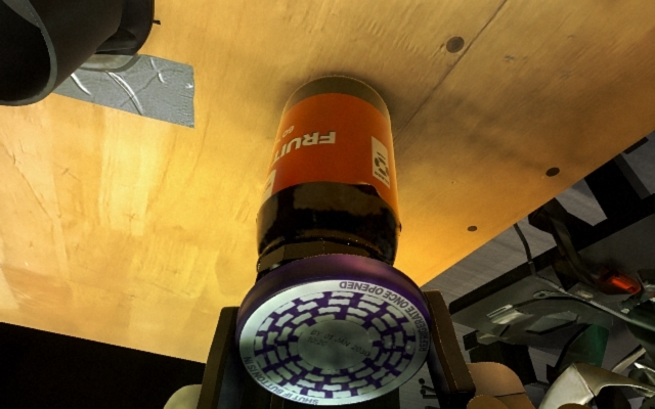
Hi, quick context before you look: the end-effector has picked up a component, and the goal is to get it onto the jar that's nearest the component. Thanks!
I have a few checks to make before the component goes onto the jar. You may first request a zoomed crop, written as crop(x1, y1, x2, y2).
crop(190, 69, 530, 409)
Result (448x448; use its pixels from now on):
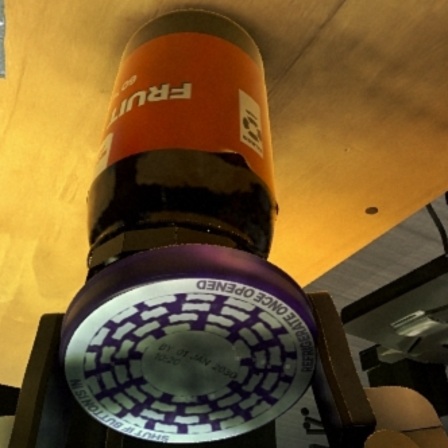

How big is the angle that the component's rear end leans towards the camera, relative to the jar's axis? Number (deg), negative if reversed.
+18

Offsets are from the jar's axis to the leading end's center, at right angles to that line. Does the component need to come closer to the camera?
No.

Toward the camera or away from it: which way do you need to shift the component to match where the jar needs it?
Away
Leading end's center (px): (189, 341)
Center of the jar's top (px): (174, 298)
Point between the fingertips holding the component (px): (186, 303)
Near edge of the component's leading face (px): (193, 242)
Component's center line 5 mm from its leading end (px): (190, 357)
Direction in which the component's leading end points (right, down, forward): [-0.03, -0.51, 0.86]
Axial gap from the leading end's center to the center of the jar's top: 22 mm
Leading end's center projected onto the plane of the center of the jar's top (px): (193, 268)
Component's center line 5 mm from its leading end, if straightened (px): (188, 360)
